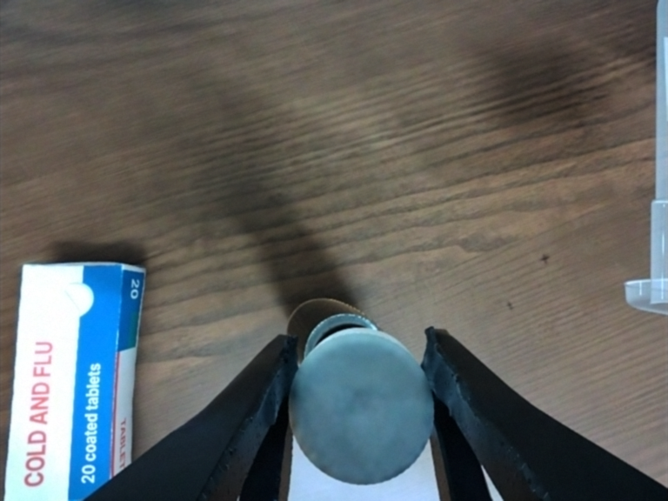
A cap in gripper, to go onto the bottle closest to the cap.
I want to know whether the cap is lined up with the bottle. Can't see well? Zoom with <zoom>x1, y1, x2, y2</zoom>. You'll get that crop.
<zoom>210, 251, 460, 501</zoom>
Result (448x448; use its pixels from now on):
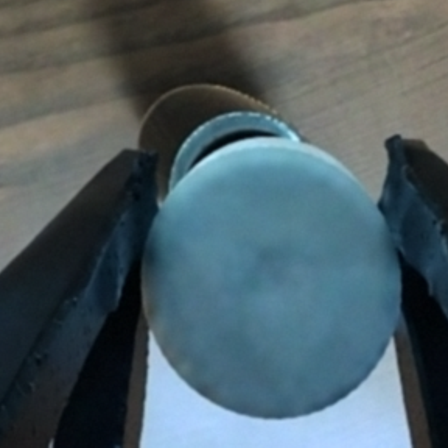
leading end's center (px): (270, 252)
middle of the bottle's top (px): (251, 200)
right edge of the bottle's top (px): (321, 199)
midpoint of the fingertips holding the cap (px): (266, 178)
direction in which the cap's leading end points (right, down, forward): [0.08, 0.14, 0.99]

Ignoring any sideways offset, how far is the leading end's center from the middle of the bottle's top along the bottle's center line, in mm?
Unclear from nearly end-on: about 28 to 42 mm. A look from the side would settle it.
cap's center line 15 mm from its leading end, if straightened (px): (286, 282)
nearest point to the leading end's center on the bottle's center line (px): (271, 235)
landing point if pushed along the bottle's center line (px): (250, 213)

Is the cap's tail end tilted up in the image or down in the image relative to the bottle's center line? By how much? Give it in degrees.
up, 1°

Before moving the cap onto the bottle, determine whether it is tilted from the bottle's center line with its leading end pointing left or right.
right

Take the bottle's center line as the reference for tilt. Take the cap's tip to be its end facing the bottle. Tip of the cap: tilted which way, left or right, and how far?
7° to the right

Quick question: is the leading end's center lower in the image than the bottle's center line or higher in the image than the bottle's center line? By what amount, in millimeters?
lower, 2.2 mm
